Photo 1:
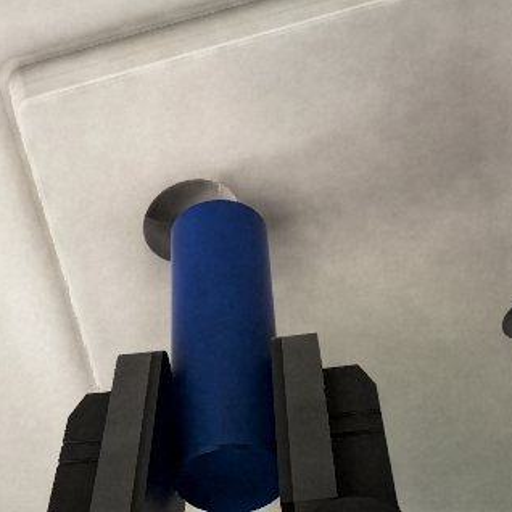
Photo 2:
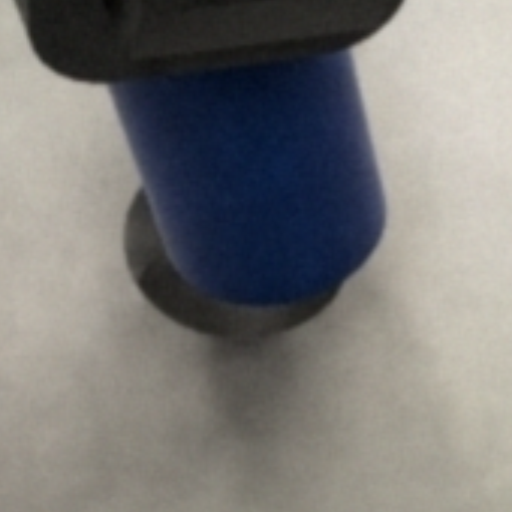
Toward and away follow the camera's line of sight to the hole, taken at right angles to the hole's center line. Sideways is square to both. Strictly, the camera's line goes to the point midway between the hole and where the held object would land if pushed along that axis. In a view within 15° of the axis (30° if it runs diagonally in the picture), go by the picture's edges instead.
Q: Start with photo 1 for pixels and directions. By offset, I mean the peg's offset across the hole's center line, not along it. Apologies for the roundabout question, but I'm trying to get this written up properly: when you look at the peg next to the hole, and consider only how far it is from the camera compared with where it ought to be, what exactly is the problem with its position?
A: It's too close to the camera

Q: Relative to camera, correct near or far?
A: Far

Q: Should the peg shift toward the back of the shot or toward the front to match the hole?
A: Toward the back

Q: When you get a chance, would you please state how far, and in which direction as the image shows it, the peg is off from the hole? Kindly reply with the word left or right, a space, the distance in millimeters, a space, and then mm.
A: right 3.4 mm

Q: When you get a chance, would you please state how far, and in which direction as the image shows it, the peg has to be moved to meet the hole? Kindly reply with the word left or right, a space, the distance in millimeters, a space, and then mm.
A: left 3.4 mm

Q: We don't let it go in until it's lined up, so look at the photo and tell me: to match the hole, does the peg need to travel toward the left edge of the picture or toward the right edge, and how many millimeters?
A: Toward the left edge, 3.4 mm

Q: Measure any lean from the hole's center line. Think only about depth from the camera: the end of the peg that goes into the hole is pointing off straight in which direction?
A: Toward the camera

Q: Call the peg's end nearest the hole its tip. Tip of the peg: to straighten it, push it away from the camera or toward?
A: Away

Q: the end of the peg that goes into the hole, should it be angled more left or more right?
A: left

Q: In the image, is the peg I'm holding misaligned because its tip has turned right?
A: Yes
